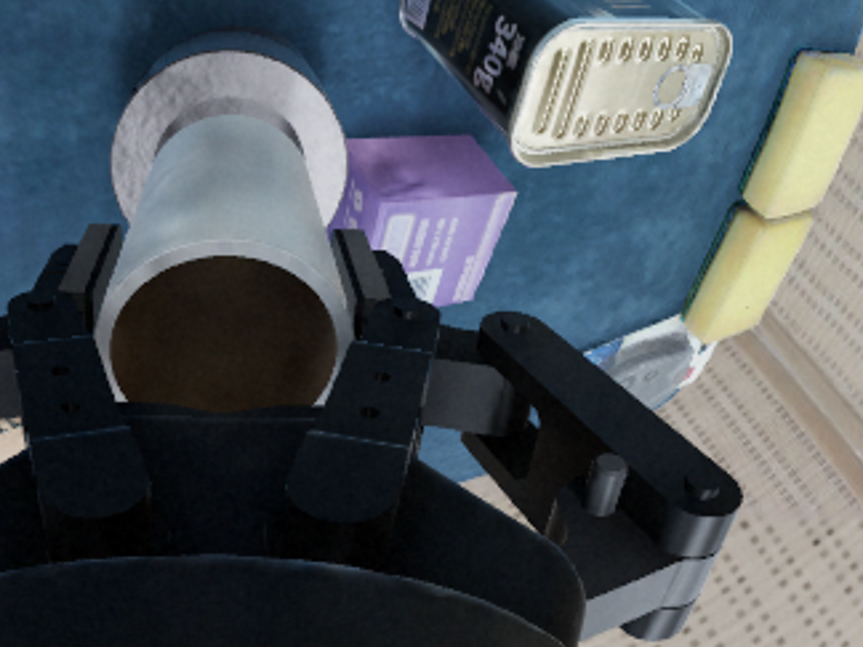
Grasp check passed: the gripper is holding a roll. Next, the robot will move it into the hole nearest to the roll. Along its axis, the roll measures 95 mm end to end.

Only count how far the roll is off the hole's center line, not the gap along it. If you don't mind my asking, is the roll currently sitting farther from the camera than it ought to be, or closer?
closer
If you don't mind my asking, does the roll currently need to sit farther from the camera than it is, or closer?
farther
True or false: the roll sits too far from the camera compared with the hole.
False
